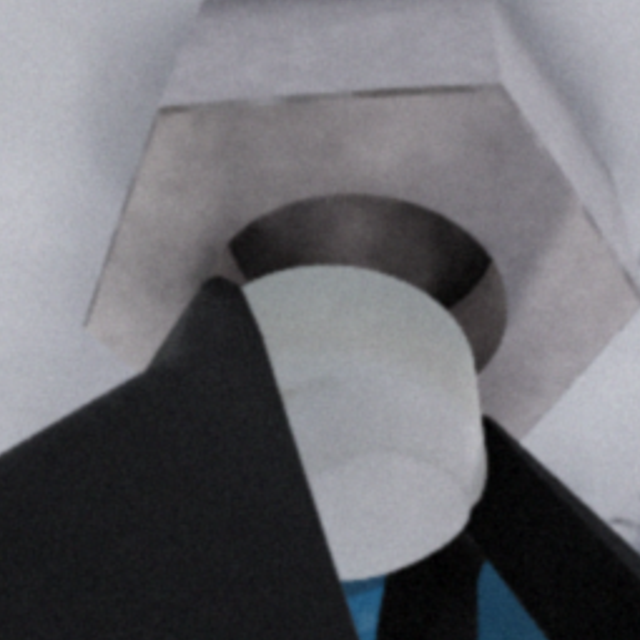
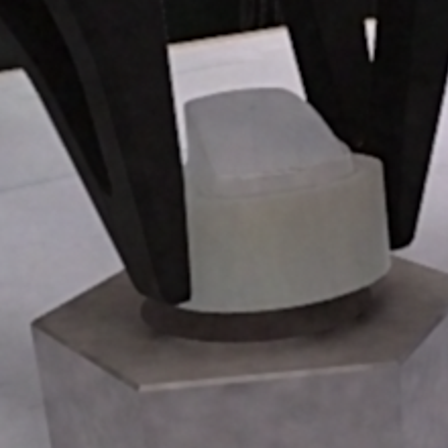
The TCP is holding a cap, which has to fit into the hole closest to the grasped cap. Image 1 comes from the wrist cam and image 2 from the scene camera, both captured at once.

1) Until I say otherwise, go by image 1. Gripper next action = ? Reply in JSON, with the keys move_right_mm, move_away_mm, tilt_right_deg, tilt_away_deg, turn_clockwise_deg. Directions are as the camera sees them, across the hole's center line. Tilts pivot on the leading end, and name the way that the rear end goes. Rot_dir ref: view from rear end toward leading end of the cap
{"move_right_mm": 2.1, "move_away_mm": -5.6, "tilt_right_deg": 0, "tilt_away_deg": 5, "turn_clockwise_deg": 0}
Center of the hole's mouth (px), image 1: [356, 316]
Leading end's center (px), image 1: [332, 382]
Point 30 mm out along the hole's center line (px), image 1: [342, 548]
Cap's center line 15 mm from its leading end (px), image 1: [325, 483]
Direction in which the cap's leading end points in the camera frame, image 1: [0.01, -0.65, 0.76]
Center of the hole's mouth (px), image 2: [256, 299]
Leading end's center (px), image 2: [277, 277]
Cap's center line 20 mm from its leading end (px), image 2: [256, 132]
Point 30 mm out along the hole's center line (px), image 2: [238, 87]
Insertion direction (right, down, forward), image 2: [0.05, 0.91, 0.41]
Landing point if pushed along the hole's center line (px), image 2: [279, 310]
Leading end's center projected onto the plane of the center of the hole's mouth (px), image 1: [334, 350]

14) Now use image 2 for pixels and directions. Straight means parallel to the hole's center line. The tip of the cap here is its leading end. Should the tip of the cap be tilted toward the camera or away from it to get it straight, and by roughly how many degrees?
Away from the camera, 3°

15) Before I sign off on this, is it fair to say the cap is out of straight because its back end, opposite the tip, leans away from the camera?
Yes

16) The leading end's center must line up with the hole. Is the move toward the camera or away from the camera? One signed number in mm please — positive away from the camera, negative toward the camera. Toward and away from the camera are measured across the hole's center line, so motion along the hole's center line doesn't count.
5.1

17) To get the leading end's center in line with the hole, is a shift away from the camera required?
Yes

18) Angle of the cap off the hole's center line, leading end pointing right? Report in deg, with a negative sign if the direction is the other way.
4

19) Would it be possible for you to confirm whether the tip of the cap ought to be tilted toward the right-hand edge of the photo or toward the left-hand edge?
It ought to be tilted toward the left-hand edge.
